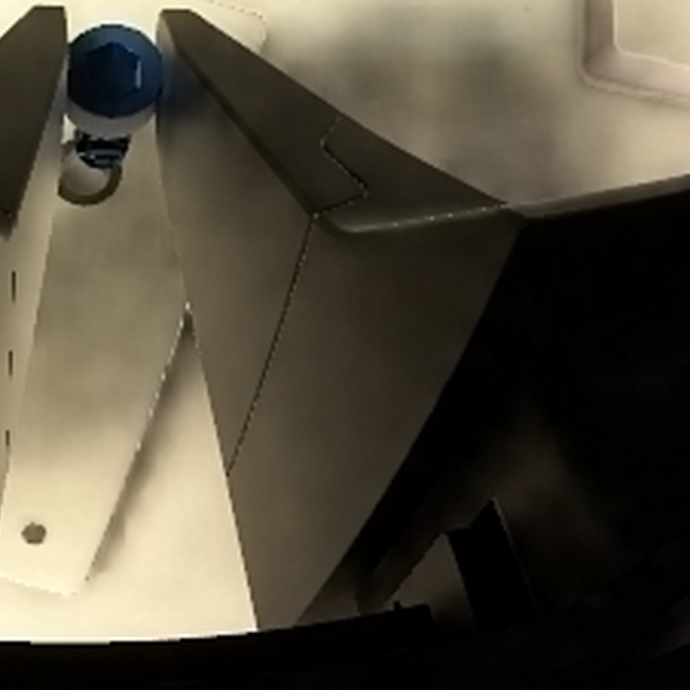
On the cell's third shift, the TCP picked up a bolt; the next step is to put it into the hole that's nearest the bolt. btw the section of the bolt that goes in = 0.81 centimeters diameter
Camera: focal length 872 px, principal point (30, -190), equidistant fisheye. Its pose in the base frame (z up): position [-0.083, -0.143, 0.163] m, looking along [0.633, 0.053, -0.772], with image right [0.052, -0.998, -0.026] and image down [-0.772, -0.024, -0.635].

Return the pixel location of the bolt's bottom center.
(101, 143)
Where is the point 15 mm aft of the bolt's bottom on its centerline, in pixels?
(106, 108)
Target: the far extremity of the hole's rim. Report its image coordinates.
(88, 147)
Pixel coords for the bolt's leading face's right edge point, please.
(129, 146)
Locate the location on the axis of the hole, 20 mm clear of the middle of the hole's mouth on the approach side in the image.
(89, 135)
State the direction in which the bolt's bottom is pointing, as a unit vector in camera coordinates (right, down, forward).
[0.02, 0.65, 0.76]
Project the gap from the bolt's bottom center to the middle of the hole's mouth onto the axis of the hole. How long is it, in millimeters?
21.8 mm
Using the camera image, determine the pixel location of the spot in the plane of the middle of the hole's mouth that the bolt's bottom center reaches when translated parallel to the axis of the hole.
(95, 181)
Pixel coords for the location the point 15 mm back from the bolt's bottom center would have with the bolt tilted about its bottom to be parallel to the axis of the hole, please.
(106, 110)
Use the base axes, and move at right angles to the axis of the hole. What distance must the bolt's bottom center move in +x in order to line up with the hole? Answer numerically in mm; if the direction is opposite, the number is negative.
1.8
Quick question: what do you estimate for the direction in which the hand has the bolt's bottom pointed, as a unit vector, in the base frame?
[-0.02, 0.00, -1.00]
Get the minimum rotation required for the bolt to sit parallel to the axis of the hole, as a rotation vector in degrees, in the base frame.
[0, -1, 0]
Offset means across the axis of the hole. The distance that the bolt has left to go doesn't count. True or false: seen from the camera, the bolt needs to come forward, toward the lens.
False
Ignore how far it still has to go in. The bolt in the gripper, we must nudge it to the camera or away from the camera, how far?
Away from the camera, 1.6 mm.
